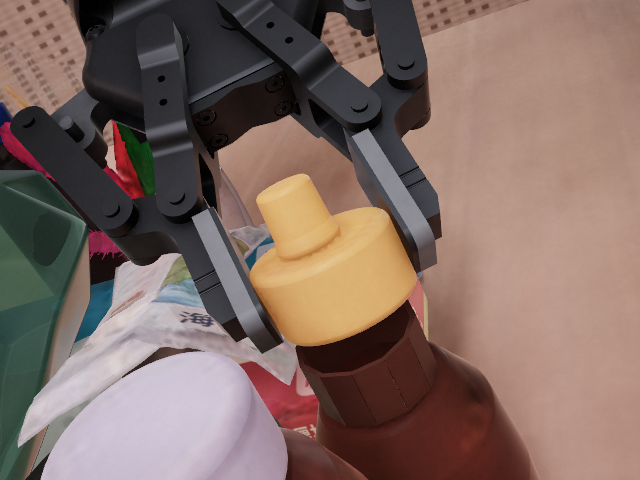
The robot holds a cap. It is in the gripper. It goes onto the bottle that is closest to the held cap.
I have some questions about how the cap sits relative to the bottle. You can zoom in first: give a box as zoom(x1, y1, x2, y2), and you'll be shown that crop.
zoom(250, 120, 530, 400)
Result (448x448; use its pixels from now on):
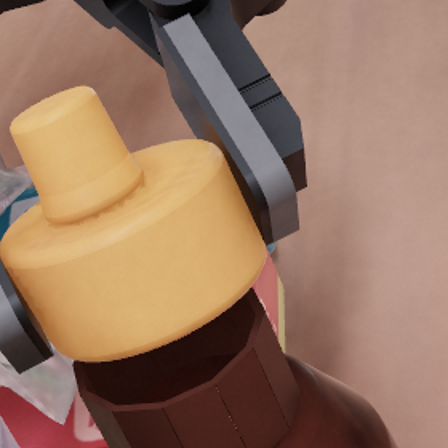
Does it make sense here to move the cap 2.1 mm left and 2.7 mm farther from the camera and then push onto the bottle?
No. That move goes the wrong way. Tilt the cap's tail end 12° closer to the camera, pivoting on its leading end. Move the cap 2.1 mm left and 2.7 mm closer to the camera. Then slide it straight on.
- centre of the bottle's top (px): (166, 337)
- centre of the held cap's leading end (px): (161, 299)
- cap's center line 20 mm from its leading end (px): (112, 198)
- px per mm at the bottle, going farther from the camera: 3.4
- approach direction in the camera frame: [0.39, 0.80, 0.46]
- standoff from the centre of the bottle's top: 5.7 mm
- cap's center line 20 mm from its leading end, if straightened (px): (116, 206)
